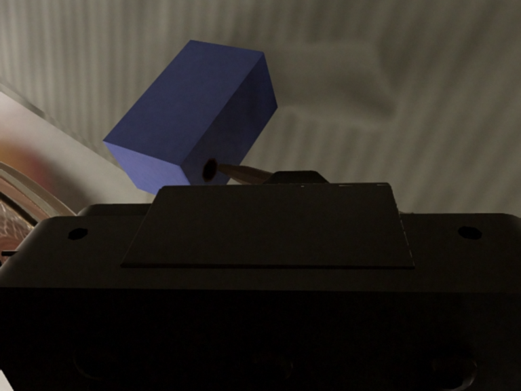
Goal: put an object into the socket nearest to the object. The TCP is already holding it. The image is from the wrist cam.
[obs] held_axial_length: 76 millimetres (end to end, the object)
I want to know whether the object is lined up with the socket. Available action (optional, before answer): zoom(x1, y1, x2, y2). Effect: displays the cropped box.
zoom(190, 120, 300, 230)
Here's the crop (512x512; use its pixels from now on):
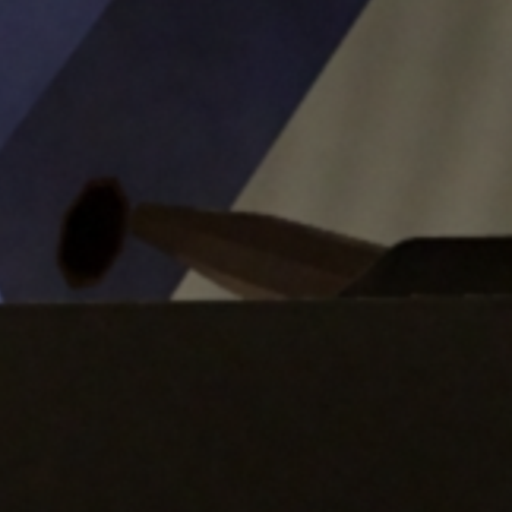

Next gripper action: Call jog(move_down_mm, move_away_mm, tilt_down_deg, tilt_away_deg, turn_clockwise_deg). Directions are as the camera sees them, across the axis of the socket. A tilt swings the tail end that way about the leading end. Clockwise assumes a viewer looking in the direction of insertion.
jog(2.3, 2.1, 0, 6, 0)
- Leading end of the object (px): (138, 218)
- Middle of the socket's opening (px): (93, 233)
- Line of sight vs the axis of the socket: 57°
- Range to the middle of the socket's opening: 17.9 cm

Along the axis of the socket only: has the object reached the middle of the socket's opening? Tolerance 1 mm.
No
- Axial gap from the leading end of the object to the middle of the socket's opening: 5.1 mm
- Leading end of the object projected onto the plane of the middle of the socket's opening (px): (88, 202)
